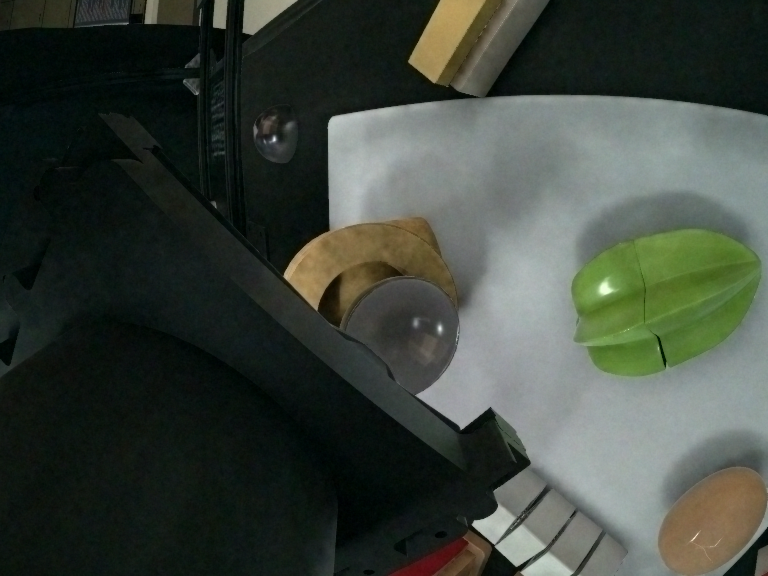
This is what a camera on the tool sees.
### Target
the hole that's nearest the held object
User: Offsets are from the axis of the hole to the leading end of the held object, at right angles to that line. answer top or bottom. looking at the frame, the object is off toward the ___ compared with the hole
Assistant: bottom
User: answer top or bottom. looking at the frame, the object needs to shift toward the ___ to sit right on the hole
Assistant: top
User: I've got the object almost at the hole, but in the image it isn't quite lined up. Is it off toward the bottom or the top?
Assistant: bottom
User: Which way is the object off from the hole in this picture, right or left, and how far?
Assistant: Right, 2.2 mm
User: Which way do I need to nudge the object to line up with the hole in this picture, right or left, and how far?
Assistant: Left, 2.2 mm
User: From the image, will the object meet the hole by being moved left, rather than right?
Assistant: Yes
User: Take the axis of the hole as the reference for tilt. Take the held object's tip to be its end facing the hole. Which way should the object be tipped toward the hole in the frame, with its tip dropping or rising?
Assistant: dropping
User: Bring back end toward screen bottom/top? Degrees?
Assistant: Toward screen top, 5.1°
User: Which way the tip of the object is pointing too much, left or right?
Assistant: It points too much to the left.
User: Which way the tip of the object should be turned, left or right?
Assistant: It should be turned to the right.
